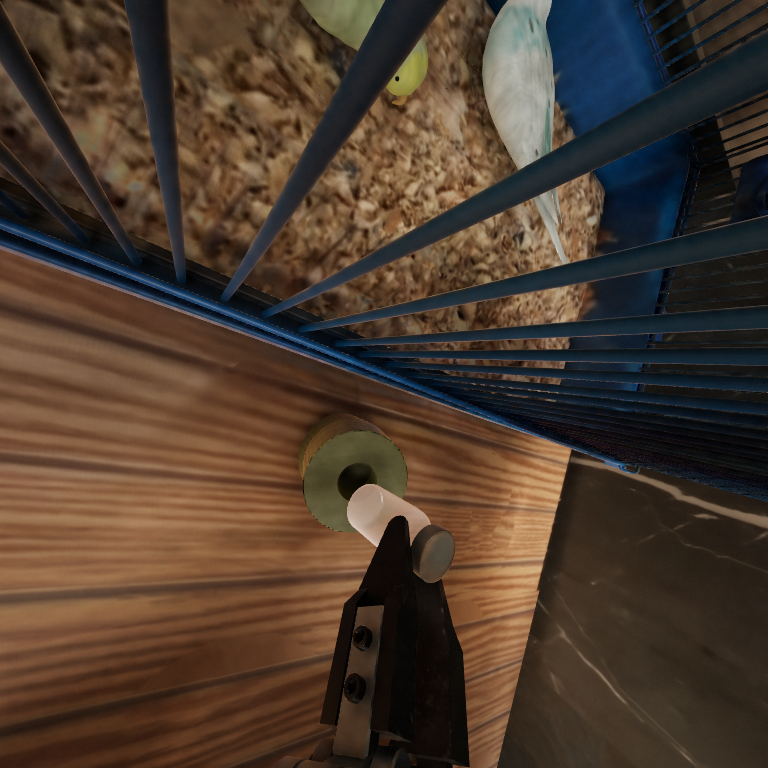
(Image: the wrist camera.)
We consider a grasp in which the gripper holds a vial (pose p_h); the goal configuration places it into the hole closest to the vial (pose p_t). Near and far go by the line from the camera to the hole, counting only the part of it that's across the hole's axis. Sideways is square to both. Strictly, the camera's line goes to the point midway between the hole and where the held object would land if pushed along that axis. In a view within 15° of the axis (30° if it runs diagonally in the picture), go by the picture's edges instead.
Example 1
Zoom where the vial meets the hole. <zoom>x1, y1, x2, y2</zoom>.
<zoom>280, 420, 470, 610</zoom>
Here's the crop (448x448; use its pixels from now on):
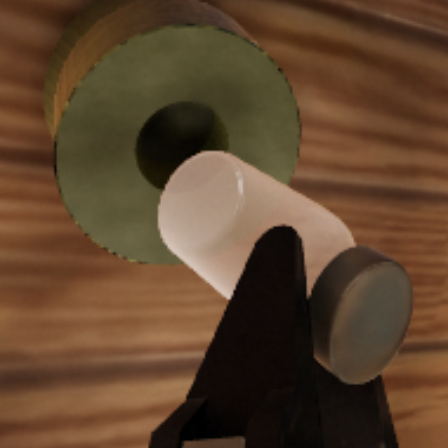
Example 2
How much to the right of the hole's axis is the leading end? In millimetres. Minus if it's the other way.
-0.7
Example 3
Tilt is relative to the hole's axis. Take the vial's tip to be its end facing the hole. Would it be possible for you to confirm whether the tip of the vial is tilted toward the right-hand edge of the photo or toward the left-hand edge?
It is tilted toward the left-hand edge.
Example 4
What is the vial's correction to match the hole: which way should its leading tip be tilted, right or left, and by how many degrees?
Right, 21 degrees
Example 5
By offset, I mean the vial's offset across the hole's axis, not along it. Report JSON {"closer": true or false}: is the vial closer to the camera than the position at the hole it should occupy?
{"closer": true}
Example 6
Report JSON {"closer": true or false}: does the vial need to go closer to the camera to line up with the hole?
{"closer": false}
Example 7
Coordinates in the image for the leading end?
(200, 200)
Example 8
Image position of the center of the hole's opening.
(182, 147)
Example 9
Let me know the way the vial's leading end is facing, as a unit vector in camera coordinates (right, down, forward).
[-0.59, -0.06, 0.80]
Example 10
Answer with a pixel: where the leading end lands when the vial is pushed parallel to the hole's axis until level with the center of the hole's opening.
(178, 142)
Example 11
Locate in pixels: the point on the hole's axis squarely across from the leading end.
(206, 205)
